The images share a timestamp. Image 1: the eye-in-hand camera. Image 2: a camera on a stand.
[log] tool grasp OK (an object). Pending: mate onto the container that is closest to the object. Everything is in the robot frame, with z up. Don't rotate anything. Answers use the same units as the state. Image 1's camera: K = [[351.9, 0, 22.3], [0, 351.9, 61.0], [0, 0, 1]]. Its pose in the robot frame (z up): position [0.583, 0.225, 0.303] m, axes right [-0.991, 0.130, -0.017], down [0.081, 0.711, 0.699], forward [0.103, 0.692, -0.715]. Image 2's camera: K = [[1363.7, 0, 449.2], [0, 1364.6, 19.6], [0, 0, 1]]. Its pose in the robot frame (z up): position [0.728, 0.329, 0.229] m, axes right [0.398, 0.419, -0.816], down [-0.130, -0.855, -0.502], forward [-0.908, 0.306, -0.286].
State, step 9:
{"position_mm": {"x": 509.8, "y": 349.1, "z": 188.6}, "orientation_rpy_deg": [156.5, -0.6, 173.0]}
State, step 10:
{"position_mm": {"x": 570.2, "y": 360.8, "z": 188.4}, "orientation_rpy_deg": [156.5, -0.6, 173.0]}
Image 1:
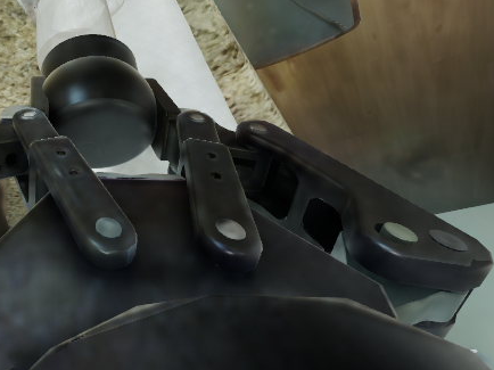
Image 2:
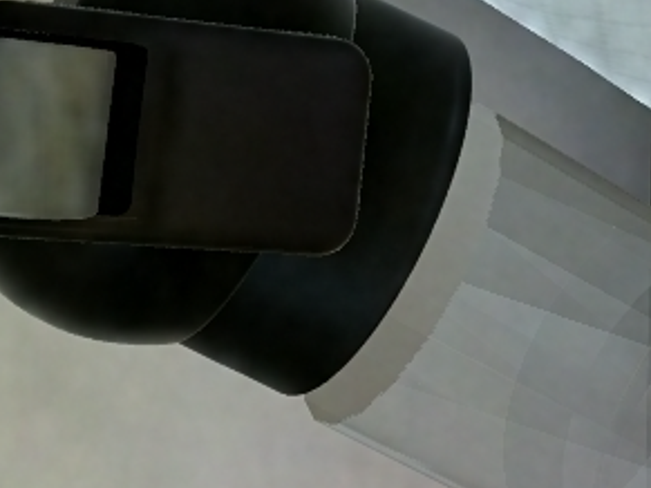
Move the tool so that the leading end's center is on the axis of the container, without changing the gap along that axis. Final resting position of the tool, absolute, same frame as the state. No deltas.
{"x": 574.6, "y": 356.7, "z": 188.4}

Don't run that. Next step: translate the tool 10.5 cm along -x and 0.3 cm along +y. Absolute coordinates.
{"x": 465.2, "y": 363.8, "z": 188.4}

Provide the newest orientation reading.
[156.5, -0.6, 173.0]

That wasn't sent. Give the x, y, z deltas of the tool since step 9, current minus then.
{"x": 60.4, "y": 11.7, "z": -0.2}
